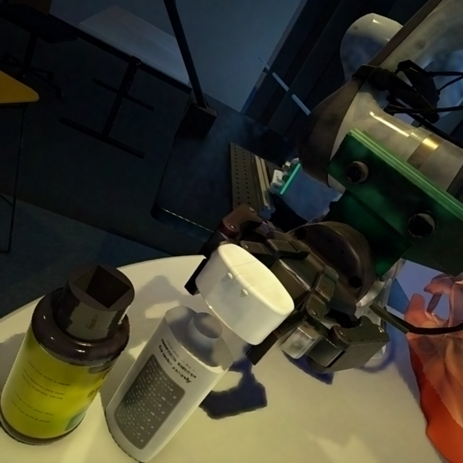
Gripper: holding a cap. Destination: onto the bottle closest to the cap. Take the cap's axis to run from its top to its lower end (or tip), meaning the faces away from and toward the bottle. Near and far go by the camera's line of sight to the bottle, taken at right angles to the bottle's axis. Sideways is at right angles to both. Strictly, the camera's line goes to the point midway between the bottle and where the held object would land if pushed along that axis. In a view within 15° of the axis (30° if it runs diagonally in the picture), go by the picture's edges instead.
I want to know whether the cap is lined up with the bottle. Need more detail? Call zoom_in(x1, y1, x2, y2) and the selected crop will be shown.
zoom_in(150, 260, 280, 390)
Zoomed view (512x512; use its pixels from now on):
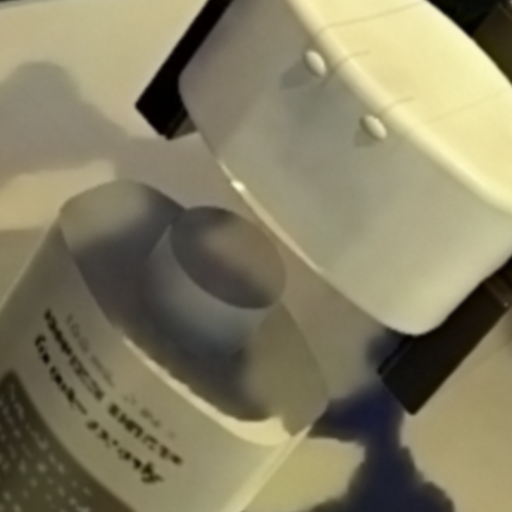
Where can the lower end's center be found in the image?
(320, 186)
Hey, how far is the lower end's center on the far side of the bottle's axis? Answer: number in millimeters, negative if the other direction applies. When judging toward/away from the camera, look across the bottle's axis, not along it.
-4.9
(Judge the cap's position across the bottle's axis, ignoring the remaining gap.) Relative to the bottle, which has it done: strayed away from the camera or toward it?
toward
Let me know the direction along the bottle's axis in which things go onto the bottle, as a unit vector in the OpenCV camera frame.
[-0.49, 0.75, 0.44]
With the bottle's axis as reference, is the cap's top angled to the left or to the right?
right
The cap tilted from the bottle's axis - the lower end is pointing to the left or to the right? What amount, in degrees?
2° left
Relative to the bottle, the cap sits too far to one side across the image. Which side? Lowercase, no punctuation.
right
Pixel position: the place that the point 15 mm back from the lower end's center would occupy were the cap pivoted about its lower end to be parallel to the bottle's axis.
(379, 106)
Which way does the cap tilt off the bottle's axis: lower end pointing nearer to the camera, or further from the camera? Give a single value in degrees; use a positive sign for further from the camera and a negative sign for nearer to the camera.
-4
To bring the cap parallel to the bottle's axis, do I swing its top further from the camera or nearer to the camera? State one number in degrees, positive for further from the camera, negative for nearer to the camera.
-4
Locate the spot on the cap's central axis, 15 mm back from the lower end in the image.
(386, 106)
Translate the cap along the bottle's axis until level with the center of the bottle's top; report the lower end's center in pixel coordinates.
(241, 294)
